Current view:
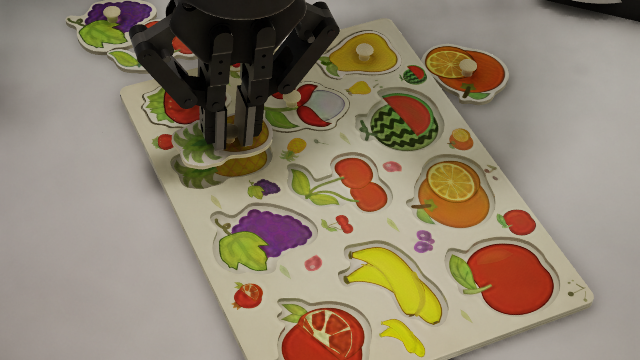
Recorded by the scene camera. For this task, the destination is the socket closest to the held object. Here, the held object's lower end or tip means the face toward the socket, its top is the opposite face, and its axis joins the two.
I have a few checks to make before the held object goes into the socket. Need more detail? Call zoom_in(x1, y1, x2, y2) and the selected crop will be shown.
zoom_in(100, 0, 320, 220)
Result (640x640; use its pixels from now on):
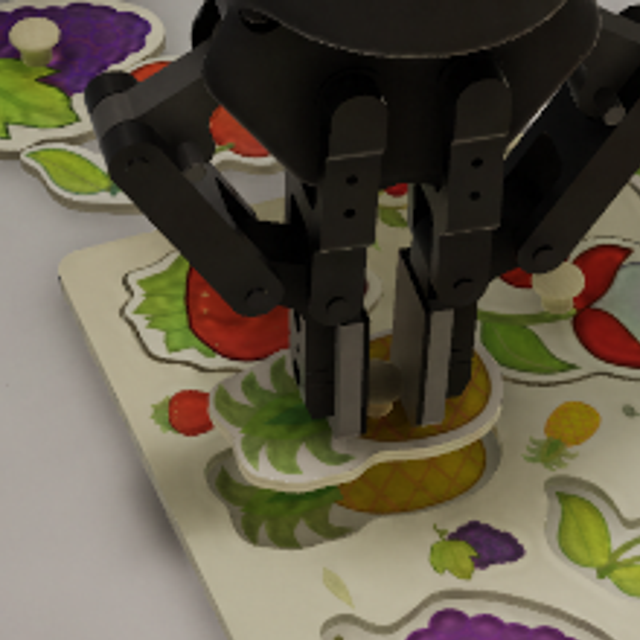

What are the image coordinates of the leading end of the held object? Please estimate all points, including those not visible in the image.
[360, 407]

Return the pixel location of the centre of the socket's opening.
[359, 468]

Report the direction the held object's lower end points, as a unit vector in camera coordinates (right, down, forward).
[-0.13, 0.62, 0.78]

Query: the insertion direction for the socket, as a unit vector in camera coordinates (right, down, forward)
[-0.03, 0.68, 0.74]

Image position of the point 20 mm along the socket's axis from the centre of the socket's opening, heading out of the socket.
[356, 408]

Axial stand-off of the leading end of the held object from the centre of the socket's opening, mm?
20 mm

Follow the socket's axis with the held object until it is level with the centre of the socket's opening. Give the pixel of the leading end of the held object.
[362, 467]

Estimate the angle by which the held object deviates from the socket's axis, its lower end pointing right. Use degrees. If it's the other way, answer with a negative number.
-5

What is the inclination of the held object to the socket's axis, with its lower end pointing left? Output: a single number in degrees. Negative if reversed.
5

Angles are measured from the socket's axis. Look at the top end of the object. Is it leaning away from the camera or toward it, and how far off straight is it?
Toward the camera, 5 degrees
